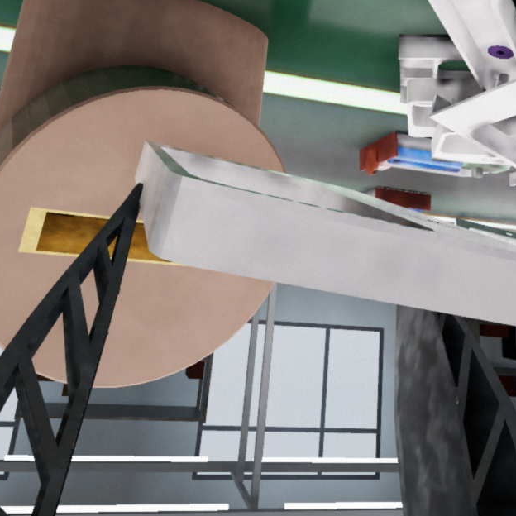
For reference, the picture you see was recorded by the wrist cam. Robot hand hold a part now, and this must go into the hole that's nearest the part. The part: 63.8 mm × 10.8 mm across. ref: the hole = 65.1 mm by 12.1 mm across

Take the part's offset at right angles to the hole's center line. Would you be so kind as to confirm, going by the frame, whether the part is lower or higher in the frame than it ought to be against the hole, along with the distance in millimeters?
Higher, 23.6 mm
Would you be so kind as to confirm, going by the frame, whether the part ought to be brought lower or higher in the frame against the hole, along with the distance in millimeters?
Lower, 23.6 mm
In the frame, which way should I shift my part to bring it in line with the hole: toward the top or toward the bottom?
bottom
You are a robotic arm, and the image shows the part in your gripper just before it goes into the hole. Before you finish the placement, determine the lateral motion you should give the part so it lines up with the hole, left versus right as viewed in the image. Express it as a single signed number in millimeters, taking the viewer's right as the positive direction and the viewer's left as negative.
-25.4 mm
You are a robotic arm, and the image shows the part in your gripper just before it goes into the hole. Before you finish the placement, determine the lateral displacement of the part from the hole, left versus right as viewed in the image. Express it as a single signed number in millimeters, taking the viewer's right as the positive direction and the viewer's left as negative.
+25.4 mm
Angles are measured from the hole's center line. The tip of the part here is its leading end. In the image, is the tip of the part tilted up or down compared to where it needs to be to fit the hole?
down
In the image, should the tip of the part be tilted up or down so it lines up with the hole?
up
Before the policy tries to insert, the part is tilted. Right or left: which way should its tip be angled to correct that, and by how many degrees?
Left, 8 degrees
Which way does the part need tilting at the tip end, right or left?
Left
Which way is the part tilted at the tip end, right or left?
Right
